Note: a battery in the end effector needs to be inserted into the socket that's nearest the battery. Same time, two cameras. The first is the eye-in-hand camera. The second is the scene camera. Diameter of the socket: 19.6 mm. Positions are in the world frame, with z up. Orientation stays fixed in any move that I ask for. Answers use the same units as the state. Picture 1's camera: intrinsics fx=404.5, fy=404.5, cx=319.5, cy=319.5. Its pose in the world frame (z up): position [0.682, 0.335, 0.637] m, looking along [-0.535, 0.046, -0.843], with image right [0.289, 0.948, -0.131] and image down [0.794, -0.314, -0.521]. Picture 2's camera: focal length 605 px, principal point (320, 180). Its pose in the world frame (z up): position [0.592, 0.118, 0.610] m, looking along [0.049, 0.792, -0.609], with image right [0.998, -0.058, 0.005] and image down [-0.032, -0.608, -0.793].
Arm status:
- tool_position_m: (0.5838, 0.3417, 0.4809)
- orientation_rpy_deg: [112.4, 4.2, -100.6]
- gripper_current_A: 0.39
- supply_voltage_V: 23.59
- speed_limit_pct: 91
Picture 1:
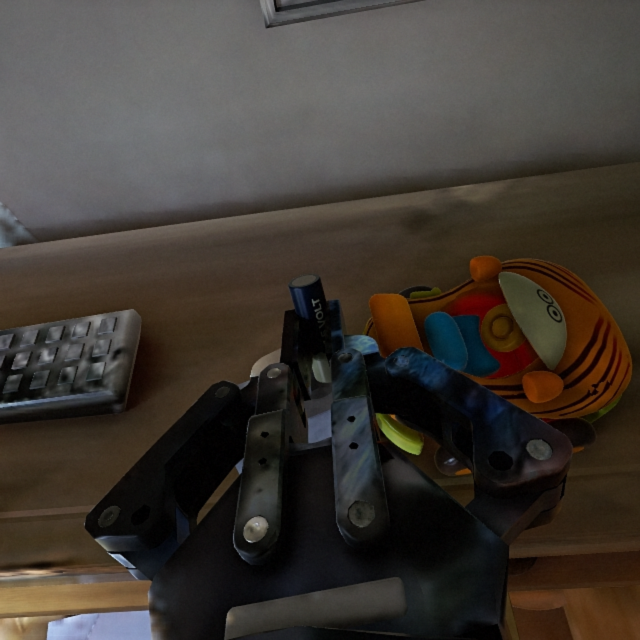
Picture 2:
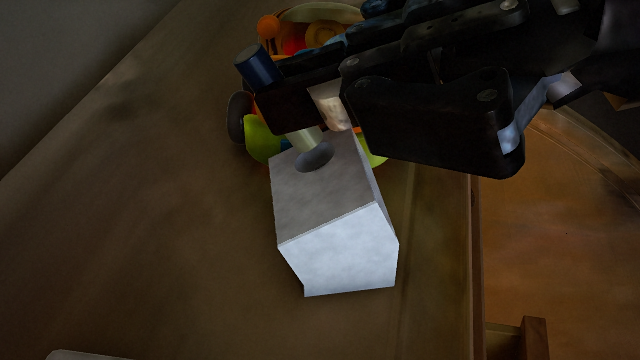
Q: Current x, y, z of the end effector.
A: (0.5838, 0.3417, 0.4809)
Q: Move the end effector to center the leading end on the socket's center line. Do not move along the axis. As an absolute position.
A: (0.5838, 0.3346, 0.4811)
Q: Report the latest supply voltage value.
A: 23.59 V
